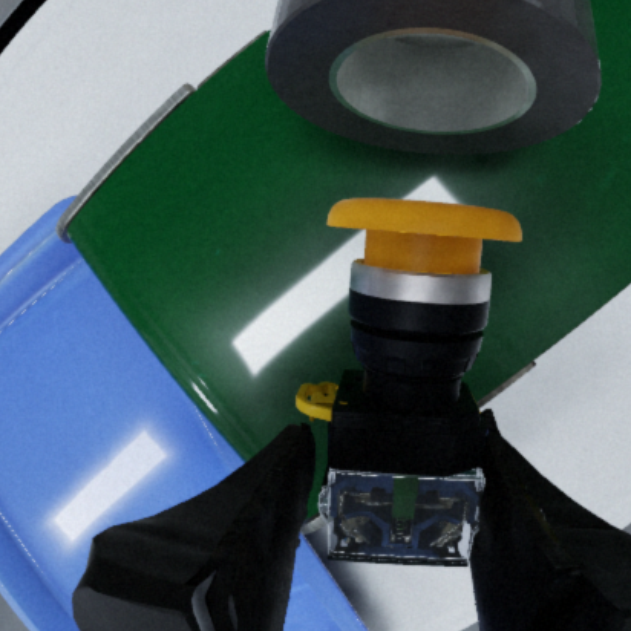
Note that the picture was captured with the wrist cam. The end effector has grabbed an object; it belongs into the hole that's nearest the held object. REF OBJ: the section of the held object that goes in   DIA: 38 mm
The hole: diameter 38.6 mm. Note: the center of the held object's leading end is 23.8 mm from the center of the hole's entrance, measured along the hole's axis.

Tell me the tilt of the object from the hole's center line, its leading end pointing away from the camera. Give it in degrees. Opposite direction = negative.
-15

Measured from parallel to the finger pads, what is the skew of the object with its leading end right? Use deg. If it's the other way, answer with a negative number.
1

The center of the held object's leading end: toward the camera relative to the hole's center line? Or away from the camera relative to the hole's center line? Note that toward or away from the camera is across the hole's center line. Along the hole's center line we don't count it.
Away

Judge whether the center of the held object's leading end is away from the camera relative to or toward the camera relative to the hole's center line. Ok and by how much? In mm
3.6 mm away
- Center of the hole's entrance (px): (432, 90)
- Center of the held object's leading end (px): (426, 202)
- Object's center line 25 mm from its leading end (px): (417, 326)
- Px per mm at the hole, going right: 5.0
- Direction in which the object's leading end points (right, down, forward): [0.06, -0.96, -0.29]
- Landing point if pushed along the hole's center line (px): (432, 98)
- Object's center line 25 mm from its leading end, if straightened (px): (416, 329)
